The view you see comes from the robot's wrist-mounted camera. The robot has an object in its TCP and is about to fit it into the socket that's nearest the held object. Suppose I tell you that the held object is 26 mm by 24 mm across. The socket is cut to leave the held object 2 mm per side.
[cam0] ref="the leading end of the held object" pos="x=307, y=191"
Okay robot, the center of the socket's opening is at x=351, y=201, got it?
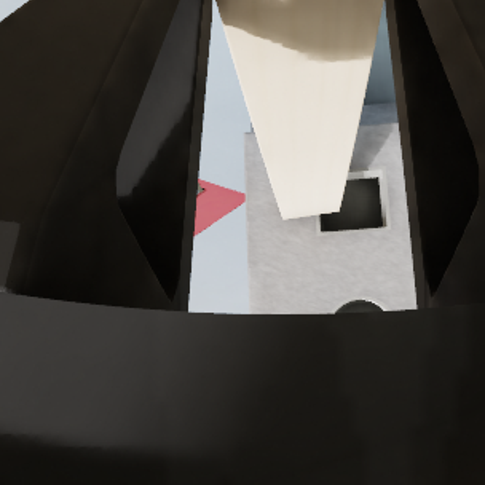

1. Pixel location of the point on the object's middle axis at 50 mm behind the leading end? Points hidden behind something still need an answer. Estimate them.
x=306, y=172

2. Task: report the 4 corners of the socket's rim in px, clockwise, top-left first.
x=317, y=174, x=381, y=169, x=387, y=227, x=320, y=232

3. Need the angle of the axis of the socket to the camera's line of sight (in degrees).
8°

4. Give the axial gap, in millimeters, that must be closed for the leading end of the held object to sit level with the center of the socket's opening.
Can't tell exactly from nearly end-on: probably 0 to 33 mm. A look from the side would help.

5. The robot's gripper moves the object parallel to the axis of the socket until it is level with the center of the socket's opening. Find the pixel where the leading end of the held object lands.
x=307, y=191

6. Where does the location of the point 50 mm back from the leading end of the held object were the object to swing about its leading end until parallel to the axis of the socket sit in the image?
x=304, y=174

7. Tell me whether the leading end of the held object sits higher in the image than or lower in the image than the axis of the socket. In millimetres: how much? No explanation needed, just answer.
Higher, 5.3 mm

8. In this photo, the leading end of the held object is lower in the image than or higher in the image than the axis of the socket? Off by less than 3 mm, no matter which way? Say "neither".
Higher

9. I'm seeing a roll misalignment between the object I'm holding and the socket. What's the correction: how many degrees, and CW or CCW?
6° CW

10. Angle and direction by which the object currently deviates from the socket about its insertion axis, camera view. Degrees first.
6° counterclockwise

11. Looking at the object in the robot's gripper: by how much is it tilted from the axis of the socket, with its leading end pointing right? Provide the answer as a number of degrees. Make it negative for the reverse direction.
-1

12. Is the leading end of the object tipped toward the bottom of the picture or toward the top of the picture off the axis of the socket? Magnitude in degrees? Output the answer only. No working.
Down, 1°

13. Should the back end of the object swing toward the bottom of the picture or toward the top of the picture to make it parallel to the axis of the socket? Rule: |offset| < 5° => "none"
none
